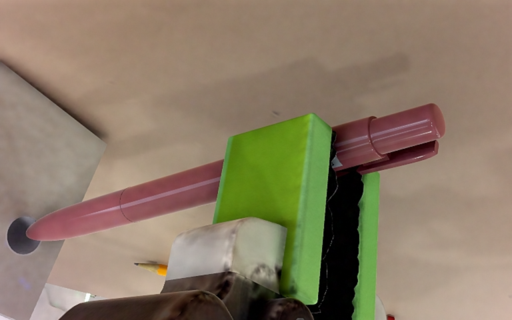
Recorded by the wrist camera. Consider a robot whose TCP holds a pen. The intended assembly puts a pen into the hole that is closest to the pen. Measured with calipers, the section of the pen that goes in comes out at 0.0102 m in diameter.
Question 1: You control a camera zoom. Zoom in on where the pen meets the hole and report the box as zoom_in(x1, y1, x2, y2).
zoom_in(0, 140, 150, 290)
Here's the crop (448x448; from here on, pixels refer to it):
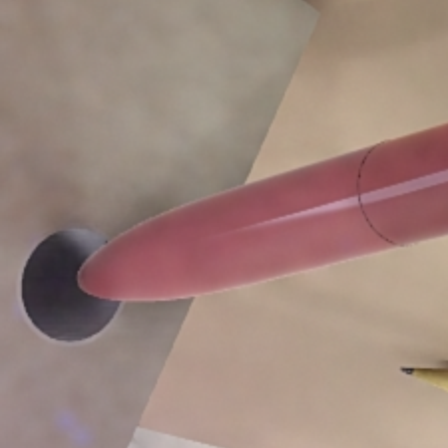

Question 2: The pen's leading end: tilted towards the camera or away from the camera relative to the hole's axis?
Away

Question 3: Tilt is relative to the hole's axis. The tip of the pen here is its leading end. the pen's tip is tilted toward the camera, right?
no

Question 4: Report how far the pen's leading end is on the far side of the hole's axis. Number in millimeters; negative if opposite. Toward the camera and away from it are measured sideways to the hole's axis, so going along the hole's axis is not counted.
1.4

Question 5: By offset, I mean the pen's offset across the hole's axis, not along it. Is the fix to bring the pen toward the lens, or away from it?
Toward the lens, 1.4 mm.

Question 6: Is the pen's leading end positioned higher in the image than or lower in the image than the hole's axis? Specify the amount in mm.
Higher, 0.6 mm

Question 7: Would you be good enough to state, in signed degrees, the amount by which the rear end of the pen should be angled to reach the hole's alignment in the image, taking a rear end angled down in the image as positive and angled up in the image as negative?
+8°

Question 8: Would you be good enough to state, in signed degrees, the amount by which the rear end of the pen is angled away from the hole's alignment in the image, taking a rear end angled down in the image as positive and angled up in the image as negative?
-8°
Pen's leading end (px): (89, 278)
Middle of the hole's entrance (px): (73, 284)
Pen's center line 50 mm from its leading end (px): (368, 201)
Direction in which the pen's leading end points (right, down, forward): [-0.78, 0.23, 0.59]

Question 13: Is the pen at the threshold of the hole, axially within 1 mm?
Yes
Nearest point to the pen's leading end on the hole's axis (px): (78, 284)
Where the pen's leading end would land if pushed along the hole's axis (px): (85, 279)
